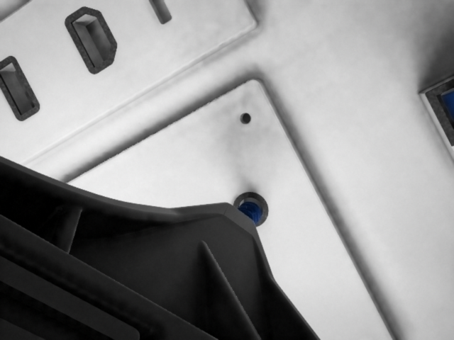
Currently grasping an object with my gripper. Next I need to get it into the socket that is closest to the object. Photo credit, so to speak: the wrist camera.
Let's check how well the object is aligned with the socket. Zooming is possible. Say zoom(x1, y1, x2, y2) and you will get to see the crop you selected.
zoom(200, 160, 300, 260)
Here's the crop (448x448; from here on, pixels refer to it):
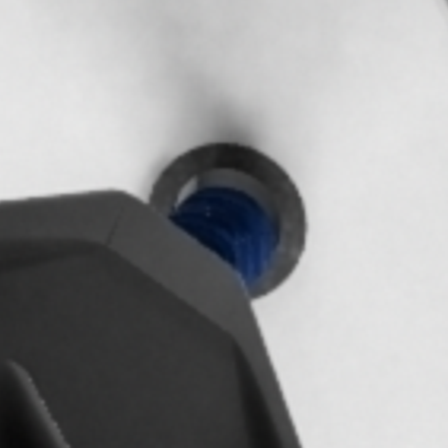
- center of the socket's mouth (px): (225, 223)
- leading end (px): (223, 235)
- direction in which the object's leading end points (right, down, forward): [0.32, -0.25, 0.92]
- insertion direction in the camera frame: [0.24, -0.14, 0.96]
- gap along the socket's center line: 3.1 mm
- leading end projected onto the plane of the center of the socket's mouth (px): (231, 226)
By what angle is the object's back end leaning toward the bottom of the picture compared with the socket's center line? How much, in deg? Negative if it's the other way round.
7
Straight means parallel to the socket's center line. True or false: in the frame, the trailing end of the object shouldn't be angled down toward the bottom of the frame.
True
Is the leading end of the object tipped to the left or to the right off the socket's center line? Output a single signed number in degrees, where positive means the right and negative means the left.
4
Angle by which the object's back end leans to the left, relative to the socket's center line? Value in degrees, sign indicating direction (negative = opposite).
4
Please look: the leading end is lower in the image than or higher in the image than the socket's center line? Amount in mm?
0.2 mm lower
